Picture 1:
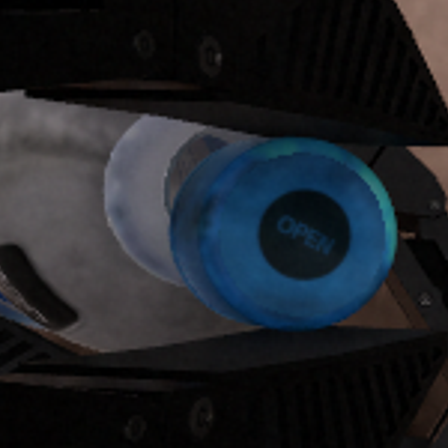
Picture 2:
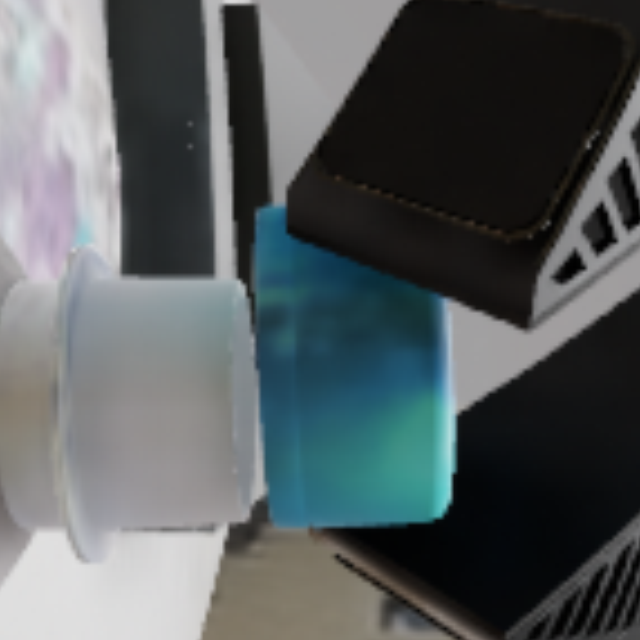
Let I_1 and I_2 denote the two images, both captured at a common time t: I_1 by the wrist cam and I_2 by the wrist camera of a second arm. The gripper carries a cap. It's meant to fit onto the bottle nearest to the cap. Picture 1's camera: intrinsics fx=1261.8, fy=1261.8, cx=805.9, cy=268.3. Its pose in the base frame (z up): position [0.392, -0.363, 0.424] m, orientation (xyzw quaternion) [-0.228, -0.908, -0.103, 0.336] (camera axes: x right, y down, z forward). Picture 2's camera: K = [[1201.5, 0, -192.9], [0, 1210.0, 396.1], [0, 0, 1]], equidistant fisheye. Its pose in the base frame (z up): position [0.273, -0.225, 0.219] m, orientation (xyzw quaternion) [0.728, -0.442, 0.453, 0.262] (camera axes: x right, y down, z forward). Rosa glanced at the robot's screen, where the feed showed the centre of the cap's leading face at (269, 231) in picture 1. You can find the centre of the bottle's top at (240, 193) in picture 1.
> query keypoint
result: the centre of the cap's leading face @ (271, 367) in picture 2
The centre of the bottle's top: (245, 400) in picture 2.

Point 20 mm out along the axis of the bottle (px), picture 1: (282, 192)
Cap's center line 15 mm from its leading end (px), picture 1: (301, 234)
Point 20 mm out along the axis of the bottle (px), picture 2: (436, 397)
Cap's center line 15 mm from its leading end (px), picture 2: (422, 360)
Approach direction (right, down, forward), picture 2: [-0.89, 0.02, 0.45]
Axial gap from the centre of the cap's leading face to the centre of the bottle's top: 3.3 mm
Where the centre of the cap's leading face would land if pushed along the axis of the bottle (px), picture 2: (238, 368)
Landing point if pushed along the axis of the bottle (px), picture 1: (263, 231)
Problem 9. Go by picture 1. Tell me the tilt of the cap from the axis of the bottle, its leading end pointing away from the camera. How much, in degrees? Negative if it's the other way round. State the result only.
0.7
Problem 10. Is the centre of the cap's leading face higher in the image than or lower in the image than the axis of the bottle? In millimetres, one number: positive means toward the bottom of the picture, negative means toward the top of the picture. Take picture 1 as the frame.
6.3
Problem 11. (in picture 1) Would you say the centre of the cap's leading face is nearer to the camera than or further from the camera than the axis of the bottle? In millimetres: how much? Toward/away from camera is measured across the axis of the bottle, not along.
Further, 3.5 mm
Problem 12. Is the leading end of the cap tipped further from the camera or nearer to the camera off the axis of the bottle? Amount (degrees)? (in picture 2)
0.0°
